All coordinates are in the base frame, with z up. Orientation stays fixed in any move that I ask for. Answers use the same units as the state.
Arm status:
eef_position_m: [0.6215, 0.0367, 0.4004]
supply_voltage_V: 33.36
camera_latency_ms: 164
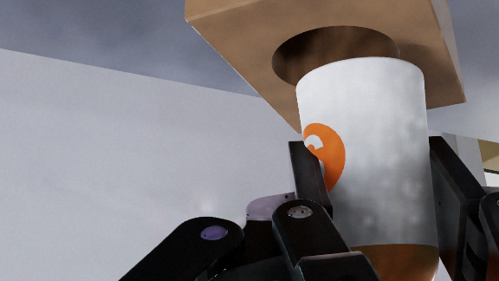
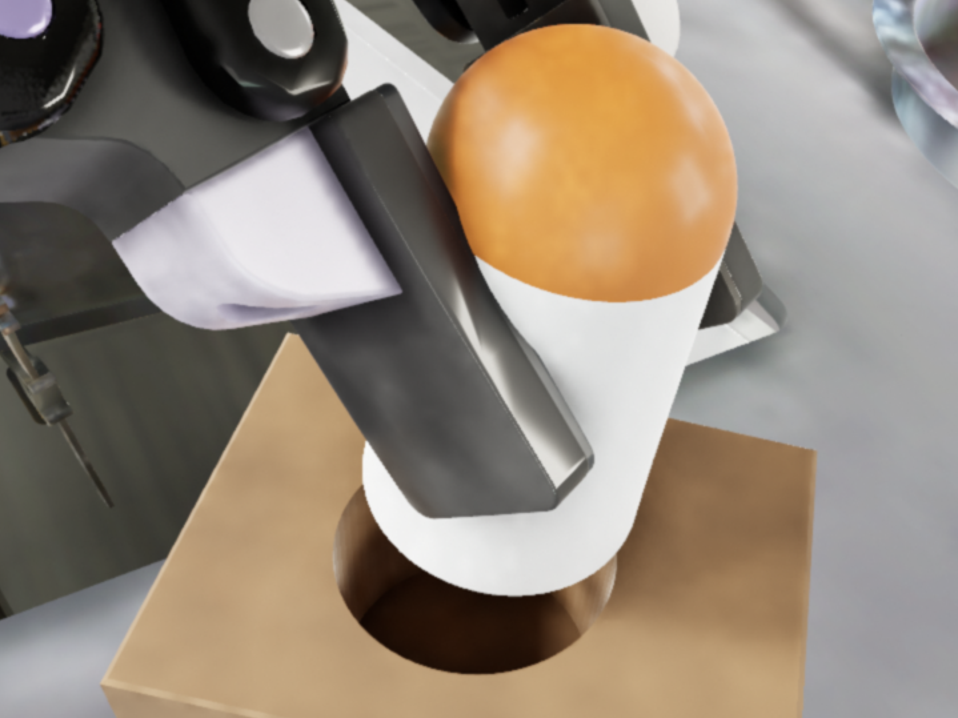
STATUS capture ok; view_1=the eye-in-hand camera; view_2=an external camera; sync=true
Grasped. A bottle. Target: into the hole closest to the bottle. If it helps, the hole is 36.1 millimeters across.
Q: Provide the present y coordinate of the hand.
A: 0.0367 m
